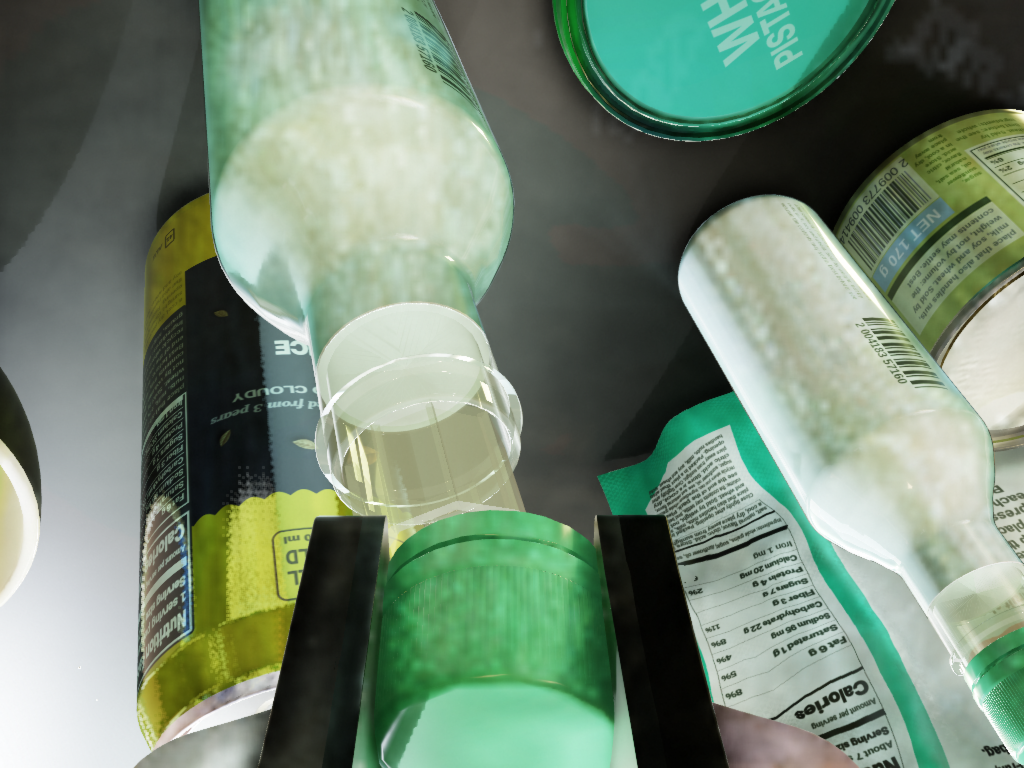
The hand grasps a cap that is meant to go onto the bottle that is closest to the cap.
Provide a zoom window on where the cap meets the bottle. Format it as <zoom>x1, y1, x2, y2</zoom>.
<zoom>250, 298, 720, 768</zoom>
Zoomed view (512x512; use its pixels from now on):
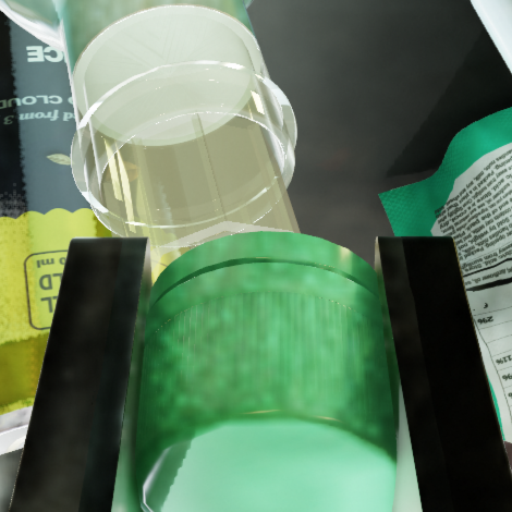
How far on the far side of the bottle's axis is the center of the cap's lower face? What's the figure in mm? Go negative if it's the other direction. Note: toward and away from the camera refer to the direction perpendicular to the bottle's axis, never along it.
-1.3
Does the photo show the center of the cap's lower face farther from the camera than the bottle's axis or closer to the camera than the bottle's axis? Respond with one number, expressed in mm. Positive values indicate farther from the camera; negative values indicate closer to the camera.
-1.3
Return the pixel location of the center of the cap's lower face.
[268, 312]
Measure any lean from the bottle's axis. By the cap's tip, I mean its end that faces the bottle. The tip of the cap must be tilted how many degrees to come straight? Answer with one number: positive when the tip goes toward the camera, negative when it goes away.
+6°
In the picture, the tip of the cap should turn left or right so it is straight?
left
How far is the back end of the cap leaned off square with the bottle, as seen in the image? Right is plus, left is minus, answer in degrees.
-12°
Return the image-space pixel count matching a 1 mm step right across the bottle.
9.6
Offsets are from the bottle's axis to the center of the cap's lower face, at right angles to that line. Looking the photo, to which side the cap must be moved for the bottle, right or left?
Left
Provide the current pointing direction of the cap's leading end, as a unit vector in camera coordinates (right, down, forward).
[-0.02, -0.65, 0.76]
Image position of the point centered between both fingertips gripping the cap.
[267, 309]
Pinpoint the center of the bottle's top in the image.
[219, 283]
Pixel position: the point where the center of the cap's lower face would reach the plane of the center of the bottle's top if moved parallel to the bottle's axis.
[255, 266]
